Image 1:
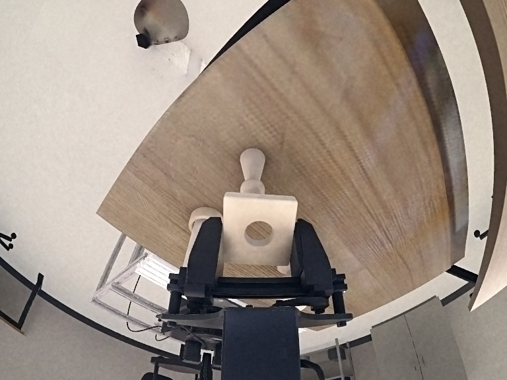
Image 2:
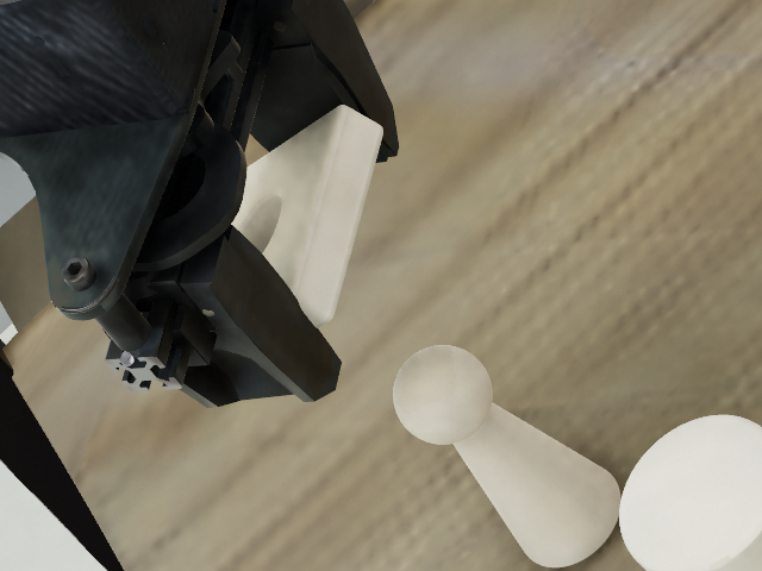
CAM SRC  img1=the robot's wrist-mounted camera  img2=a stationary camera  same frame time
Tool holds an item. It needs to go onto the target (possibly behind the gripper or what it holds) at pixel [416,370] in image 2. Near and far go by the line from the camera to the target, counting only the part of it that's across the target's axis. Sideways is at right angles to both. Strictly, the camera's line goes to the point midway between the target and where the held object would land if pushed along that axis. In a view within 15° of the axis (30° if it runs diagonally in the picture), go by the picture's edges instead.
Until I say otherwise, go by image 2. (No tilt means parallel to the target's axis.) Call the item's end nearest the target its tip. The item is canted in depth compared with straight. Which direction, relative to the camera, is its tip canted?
Toward the camera
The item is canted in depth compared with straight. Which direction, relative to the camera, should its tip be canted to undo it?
Away from the camera
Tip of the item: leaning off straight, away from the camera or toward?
Toward
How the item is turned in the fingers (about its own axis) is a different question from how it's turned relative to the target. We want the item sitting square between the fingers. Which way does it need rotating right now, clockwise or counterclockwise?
It needs rotating counterclockwise, by 3°.
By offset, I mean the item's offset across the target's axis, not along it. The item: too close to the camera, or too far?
Too far
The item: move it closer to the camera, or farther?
Closer
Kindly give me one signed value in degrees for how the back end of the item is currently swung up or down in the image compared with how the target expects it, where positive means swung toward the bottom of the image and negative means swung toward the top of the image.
+14°
